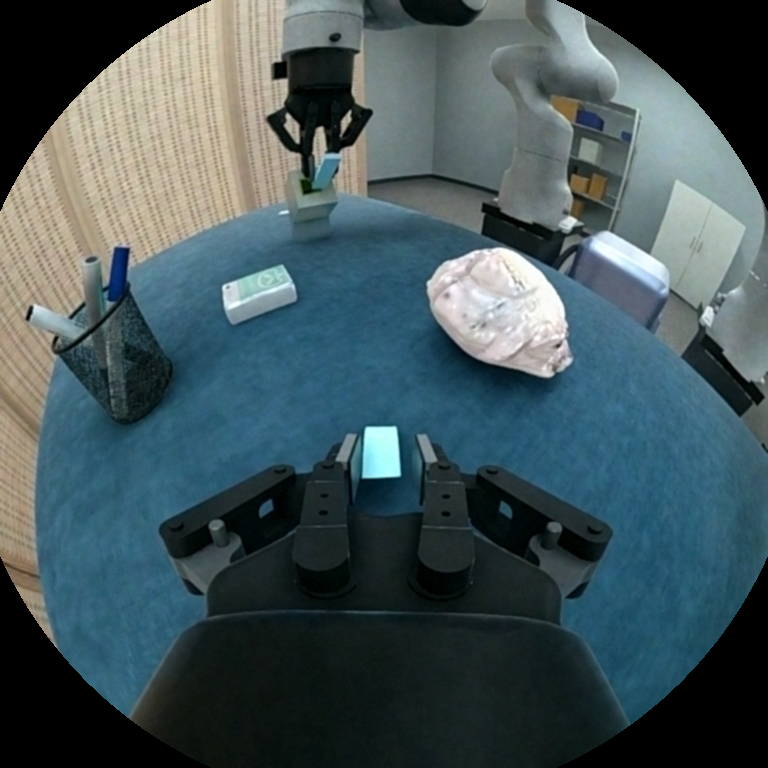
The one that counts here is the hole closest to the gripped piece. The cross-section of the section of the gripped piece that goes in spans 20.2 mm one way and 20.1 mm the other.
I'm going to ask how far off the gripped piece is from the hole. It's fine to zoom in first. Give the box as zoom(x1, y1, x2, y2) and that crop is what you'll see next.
zoom(280, 130, 380, 230)
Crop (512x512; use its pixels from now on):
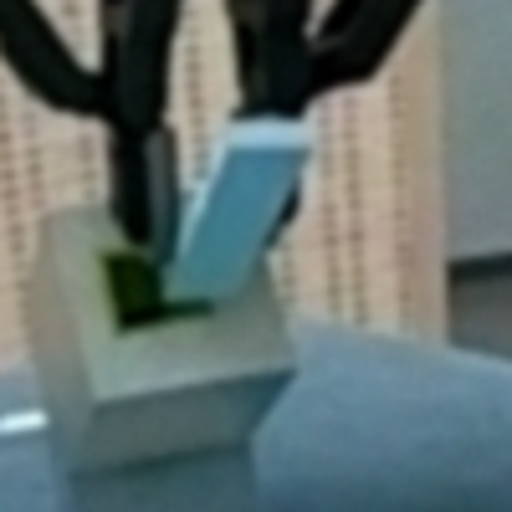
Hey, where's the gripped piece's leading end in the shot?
[198, 270]
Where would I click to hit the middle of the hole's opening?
[154, 286]
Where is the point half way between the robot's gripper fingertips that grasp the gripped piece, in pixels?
[205, 224]
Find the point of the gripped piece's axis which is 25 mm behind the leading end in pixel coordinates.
[220, 226]
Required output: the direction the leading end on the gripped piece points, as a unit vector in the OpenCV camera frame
[-0.41, -0.17, 0.90]
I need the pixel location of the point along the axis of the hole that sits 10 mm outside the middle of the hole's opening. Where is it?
[162, 269]
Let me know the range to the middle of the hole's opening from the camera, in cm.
42.0 cm
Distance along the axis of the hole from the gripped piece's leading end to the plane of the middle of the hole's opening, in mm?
Hard to tell from this far: probably 0 to 25 mm. A closer look would help.
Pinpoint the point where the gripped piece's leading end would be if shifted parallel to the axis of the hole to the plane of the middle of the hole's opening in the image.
[196, 274]
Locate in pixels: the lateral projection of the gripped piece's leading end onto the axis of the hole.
[156, 282]
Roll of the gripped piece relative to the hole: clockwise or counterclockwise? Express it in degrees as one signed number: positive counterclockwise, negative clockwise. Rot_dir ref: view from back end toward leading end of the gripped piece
-9
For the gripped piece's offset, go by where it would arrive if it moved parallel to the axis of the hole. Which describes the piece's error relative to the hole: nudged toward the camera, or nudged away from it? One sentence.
It's nudged away from the camera.
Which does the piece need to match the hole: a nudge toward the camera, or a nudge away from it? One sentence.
It needs a nudge toward the camera.
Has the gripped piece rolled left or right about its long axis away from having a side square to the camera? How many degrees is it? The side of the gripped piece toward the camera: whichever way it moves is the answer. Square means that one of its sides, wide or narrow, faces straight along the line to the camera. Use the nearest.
26° right
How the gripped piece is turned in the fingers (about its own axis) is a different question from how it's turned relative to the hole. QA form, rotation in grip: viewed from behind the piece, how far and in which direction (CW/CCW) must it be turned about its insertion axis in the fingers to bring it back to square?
9° CCW
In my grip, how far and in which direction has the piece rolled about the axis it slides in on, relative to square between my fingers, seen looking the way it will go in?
9° clockwise
